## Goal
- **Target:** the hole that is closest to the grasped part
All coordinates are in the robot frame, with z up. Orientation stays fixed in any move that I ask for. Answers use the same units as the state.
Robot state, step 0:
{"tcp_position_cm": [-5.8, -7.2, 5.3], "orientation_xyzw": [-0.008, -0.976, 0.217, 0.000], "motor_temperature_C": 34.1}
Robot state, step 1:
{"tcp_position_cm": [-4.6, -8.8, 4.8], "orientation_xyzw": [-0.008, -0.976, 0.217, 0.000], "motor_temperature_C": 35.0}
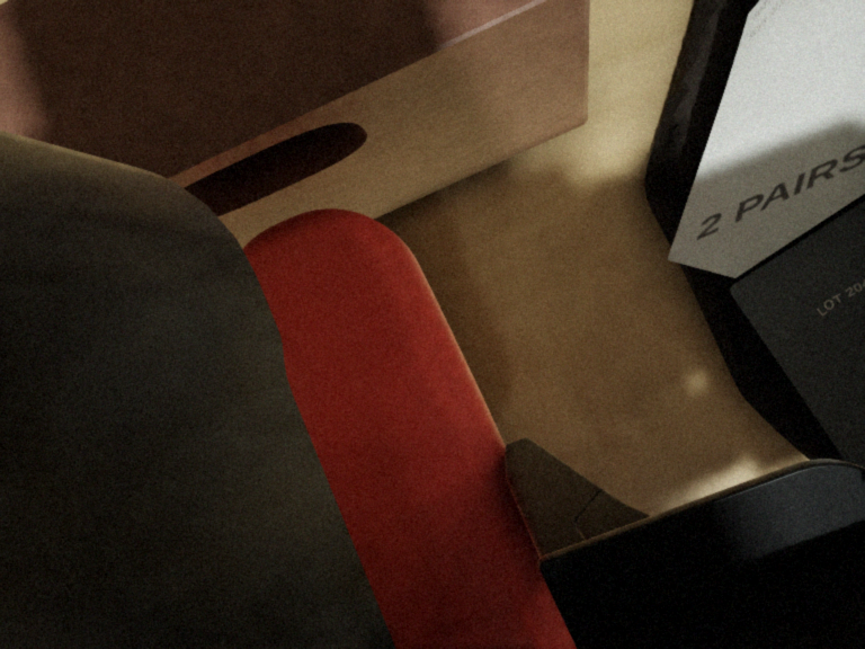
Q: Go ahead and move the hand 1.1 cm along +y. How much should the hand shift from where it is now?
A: [0.0, 1.1, 0.0]
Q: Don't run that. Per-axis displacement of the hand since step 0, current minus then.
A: [1.2, -1.6, -0.5]
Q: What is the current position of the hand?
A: [-4.6, -8.8, 4.8]
